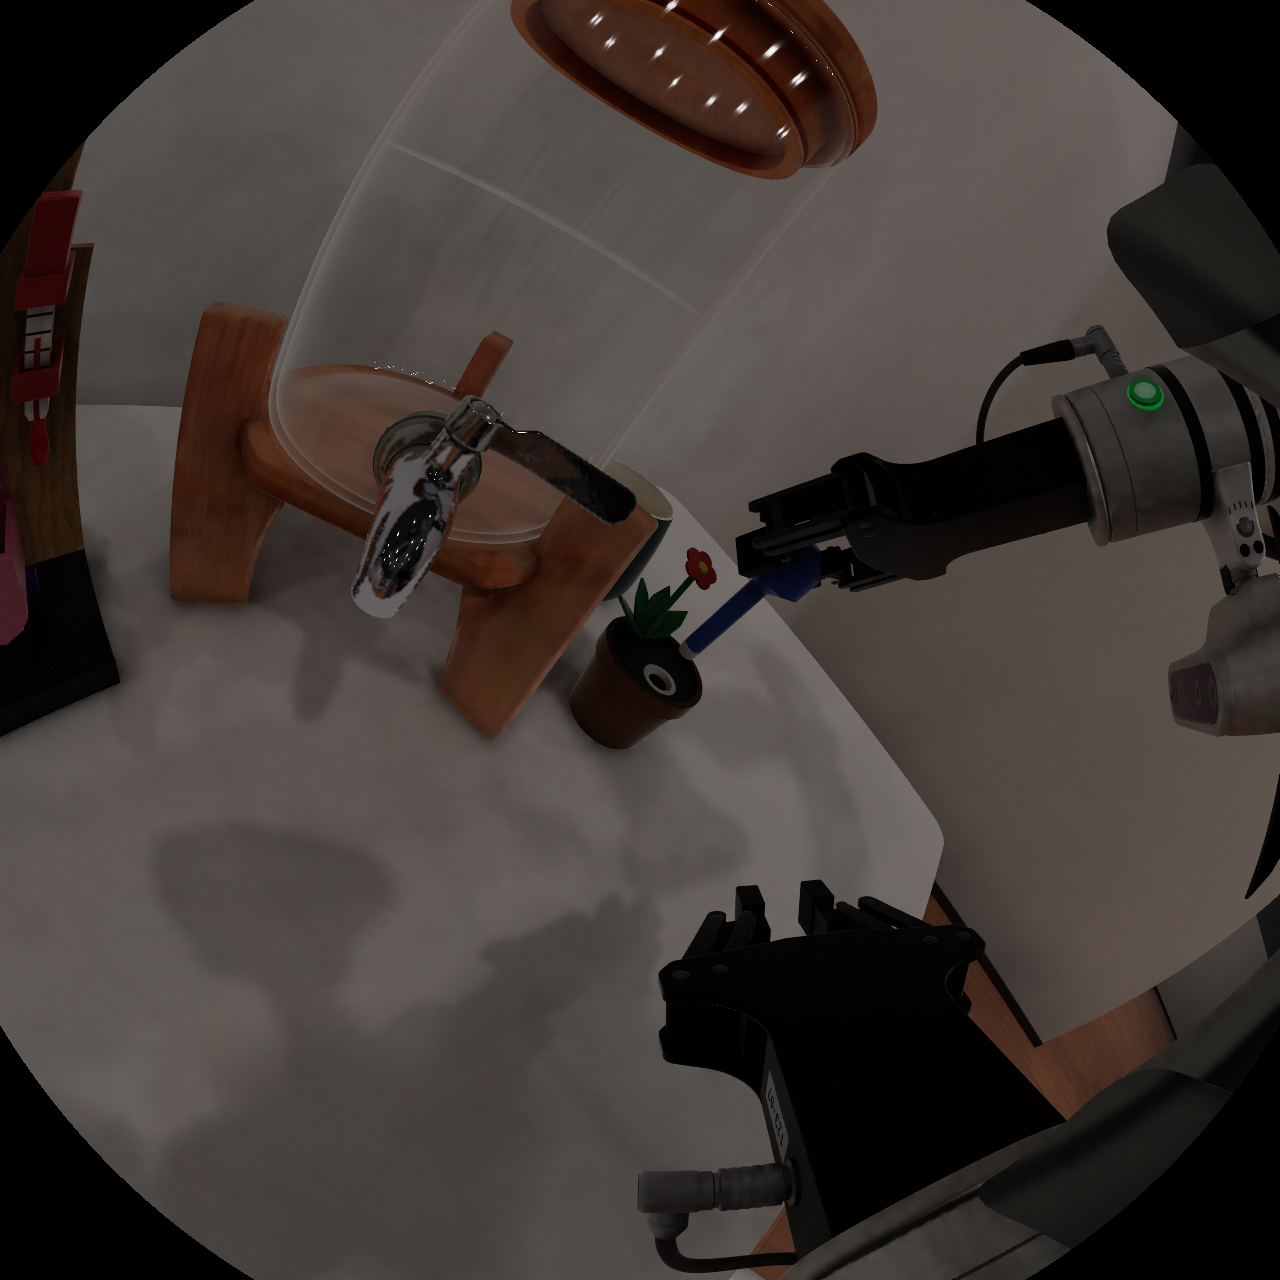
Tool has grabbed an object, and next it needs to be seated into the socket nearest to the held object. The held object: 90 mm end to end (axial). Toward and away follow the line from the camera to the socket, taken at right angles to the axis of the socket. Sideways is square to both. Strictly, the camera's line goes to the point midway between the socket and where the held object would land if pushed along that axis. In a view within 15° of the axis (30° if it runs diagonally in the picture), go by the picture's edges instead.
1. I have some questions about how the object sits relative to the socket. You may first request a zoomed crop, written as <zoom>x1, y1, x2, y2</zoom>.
<zoom>630, 600, 750, 720</zoom>
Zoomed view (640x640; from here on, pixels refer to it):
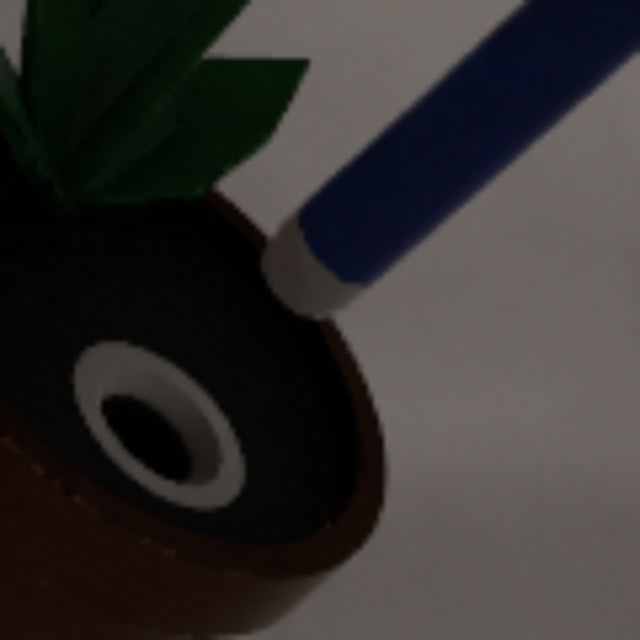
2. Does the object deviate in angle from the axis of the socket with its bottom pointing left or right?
left
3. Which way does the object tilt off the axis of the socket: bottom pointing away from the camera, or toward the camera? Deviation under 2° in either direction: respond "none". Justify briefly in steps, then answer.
Bottom at (293, 283)
30 mm back along its center line: (494, 103)
If it were straight, that would be at (484, 82)
The difference has a component of 7.4 px toward the camera
At about 4.03 px/mm, that's 7.4 / 4.03 = 1.8 mm
Its top leans asin(1.8 / 30) = 3° that way, so its bottom points away from the camera
=> away
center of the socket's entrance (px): (160, 424)
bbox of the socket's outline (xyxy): [101, 368, 217, 481]
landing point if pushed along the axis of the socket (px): (158, 423)
